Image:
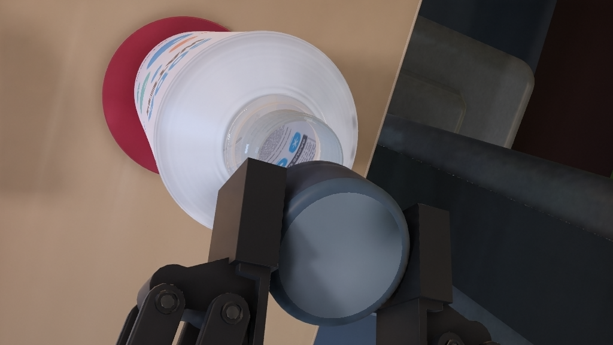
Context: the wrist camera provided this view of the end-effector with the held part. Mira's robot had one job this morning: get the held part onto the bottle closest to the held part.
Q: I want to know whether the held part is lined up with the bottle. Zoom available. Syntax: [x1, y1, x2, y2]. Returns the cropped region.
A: [170, 85, 430, 345]
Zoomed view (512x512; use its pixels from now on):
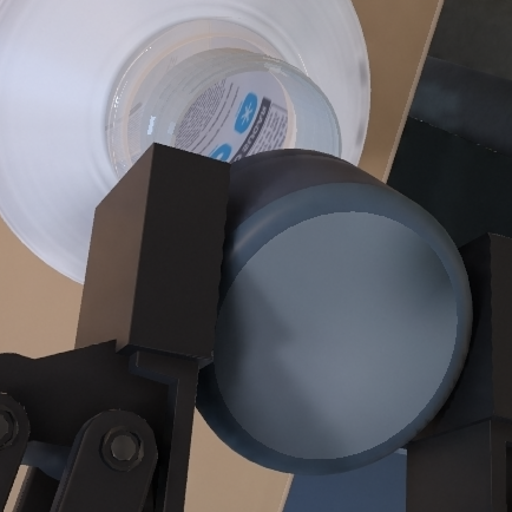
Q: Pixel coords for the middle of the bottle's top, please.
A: (255, 155)
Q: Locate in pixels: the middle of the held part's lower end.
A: (282, 283)
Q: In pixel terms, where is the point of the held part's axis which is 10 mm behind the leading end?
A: (312, 312)
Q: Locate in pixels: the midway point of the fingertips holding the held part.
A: (322, 237)
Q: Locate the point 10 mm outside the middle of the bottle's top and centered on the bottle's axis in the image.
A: (280, 172)
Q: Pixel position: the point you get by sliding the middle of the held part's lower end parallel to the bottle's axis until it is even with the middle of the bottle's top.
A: (220, 223)
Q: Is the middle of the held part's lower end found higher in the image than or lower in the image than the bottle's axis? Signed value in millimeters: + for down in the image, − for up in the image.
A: 8.9
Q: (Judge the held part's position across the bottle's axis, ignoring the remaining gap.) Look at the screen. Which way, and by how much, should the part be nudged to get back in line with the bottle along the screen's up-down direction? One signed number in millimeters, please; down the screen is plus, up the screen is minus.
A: -8.9 mm
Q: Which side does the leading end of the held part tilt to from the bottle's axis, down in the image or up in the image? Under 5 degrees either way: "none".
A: none
